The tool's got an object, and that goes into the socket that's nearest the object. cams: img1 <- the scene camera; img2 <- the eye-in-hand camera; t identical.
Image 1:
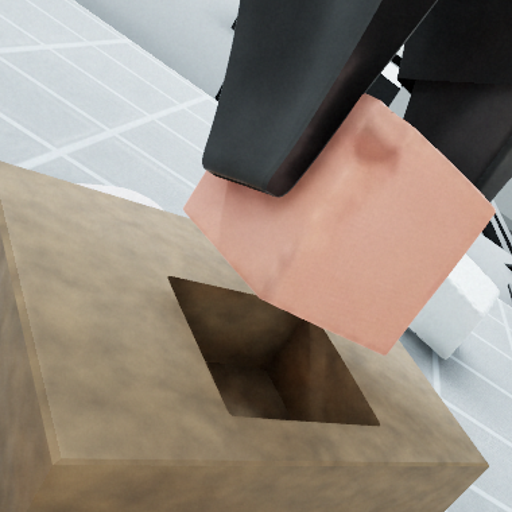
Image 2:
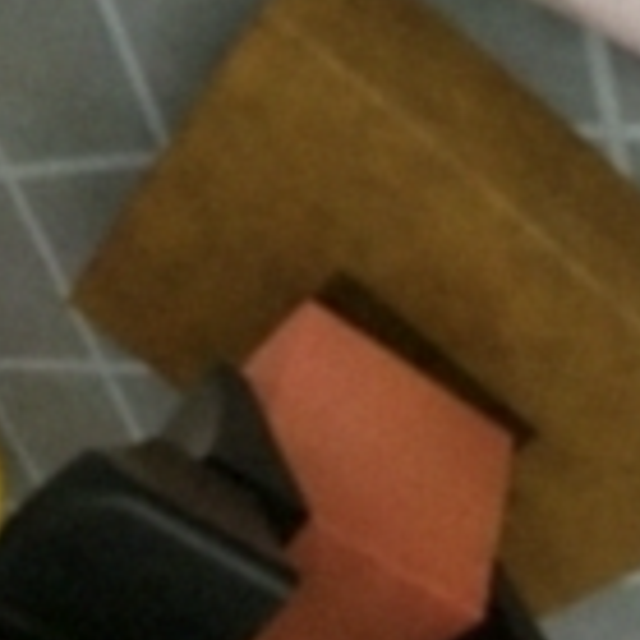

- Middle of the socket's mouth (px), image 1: (277, 351)
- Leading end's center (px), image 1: (285, 285)
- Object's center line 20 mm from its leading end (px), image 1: (345, 199)
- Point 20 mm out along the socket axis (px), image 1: (330, 276)
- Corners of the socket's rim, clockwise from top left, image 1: (165, 274), (309, 307), (385, 426), (229, 416)
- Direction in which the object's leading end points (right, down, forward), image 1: [-0.58, 0.79, 0.19]
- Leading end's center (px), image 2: (340, 434)
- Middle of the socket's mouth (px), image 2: (375, 408)
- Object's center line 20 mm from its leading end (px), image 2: (316, 536)
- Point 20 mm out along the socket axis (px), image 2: (323, 498)
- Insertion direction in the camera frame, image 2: [0.42, -0.69, 0.59]
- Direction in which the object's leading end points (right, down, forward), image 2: [0.19, -0.71, 0.68]
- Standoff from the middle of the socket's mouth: 13 mm
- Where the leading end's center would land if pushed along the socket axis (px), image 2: (373, 379)
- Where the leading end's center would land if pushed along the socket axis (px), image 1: (253, 332)

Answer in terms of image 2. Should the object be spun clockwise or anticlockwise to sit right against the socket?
anticlockwise

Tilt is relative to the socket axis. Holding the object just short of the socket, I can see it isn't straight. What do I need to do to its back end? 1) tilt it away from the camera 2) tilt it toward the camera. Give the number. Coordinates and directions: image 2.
1

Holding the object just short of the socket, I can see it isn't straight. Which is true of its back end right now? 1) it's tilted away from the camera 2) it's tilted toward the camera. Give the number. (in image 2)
2

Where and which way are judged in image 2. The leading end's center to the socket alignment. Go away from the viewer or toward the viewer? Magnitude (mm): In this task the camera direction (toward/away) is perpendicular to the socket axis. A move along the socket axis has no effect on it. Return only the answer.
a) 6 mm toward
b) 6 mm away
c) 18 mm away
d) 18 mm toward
b

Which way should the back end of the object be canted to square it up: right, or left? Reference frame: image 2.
It should be canted left.

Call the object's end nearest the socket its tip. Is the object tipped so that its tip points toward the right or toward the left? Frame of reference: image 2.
Its tip points toward the left.

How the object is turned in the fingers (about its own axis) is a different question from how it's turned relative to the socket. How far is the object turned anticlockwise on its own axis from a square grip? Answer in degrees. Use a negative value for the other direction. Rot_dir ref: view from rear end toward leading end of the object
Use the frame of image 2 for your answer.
-1

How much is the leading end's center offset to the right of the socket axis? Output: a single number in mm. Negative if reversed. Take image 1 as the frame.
-6

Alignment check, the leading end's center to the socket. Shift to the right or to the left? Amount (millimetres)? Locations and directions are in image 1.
6 mm right
